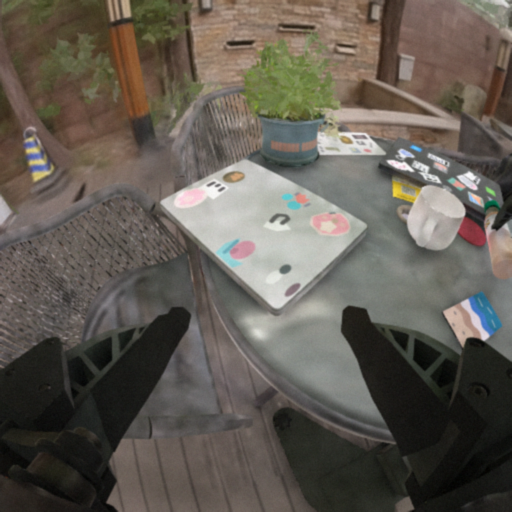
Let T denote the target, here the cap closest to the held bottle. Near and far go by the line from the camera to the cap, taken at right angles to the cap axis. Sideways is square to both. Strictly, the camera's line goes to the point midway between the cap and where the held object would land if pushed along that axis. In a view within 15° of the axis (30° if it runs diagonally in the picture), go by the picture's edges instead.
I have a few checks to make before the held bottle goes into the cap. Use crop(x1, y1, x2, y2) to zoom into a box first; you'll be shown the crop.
crop(412, 190, 512, 290)
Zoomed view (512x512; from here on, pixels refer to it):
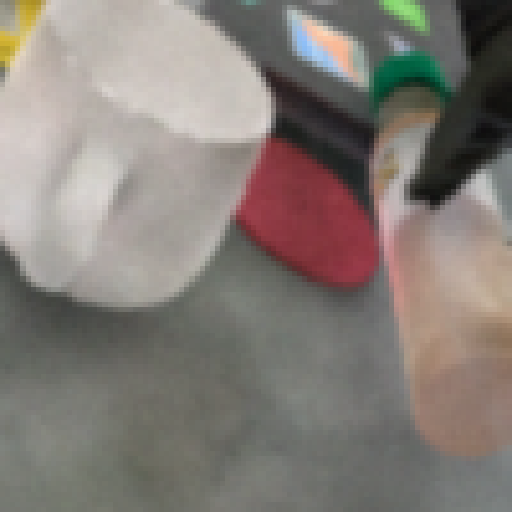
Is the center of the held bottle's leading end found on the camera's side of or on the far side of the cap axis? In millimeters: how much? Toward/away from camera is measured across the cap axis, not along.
Can't tell exactly from this view: somewhere between 16 mm to the camera's side and 3 mm to the camera's side. A closer look or another angle would help.
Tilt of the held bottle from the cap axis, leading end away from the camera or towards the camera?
away
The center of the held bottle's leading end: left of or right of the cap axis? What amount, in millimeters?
Unclear from this view: probably between 7 mm left and 4 mm right. A closer look or another angle would help.
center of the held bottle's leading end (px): [411, 119]
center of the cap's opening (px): [413, 111]
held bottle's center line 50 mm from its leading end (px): [432, 192]
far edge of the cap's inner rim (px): [421, 138]
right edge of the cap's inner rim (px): [447, 101]
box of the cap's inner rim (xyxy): [380, 81, 447, 140]
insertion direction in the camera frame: [0.40, -0.78, 0.48]
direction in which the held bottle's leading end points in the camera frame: [0.48, -0.69, 0.54]
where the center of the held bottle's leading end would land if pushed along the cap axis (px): [406, 101]
